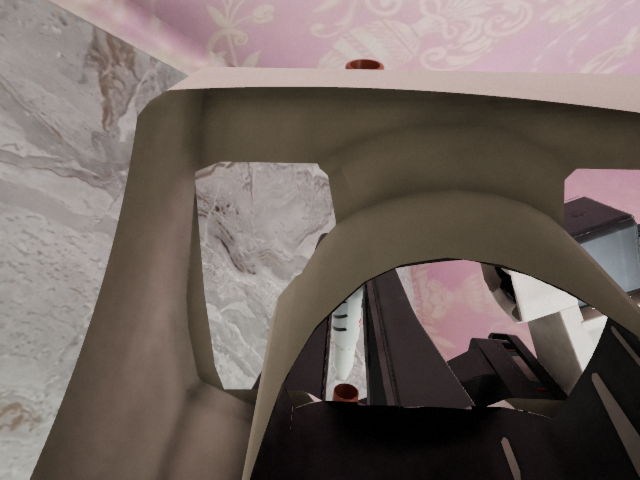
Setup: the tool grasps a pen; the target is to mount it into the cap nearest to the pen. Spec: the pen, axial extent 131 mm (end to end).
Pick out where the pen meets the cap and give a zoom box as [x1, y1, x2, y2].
[270, 320, 390, 440]
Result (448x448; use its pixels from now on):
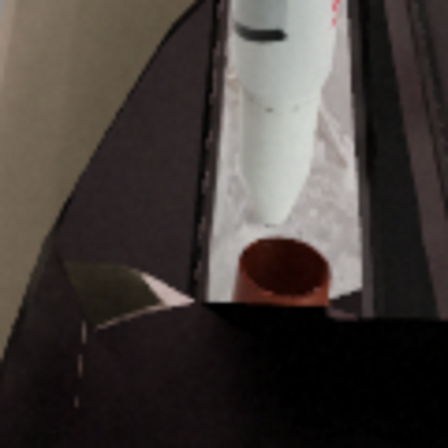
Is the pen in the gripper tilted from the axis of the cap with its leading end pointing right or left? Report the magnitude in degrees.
1 degree right
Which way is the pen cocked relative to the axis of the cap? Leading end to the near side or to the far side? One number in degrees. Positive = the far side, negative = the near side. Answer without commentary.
23
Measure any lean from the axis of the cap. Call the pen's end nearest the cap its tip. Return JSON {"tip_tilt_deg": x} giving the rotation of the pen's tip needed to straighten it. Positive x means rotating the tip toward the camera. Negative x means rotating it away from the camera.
{"tip_tilt_deg": 23}
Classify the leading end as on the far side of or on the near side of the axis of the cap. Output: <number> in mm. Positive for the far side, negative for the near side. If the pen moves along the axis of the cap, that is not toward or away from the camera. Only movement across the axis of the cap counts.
1
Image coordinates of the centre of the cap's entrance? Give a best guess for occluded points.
(284, 266)
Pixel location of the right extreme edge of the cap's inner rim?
(326, 273)
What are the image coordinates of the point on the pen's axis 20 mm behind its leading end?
(277, 124)
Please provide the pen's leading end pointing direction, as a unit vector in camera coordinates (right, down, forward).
[0.00, 0.74, 0.67]
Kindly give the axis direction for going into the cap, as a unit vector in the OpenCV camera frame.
[-0.09, 0.94, 0.34]
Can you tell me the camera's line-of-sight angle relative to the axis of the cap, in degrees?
51
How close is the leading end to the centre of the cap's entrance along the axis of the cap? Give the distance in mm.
5 mm
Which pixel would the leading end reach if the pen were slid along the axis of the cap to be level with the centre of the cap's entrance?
(265, 258)
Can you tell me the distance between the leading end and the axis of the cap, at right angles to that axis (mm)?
2
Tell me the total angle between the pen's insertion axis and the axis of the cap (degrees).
23
